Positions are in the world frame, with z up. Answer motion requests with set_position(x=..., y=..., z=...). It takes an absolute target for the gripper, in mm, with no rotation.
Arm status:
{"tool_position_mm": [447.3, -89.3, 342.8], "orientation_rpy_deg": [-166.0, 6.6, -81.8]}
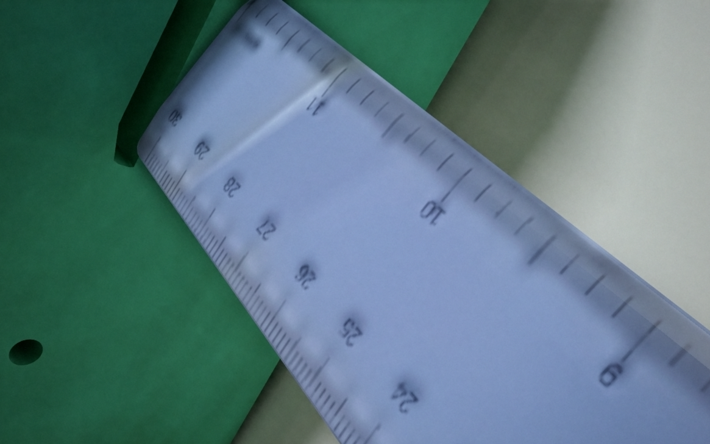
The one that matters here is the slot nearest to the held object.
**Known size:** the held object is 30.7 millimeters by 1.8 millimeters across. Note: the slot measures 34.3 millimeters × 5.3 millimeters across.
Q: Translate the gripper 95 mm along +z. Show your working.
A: Now at [447.3, -89.3, 342.8]
Move by [0.0, 0.0, 95.0]
x: 447.3 + 0.0 = 447.3
y: -89.3 + 0.0 = -89.3
z: 342.8 + 95.0 = 437.8
Final answer: set_position(x=447.3, y=-89.3, z=437.8)
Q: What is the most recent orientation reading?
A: [-166.0, 6.6, -81.8]
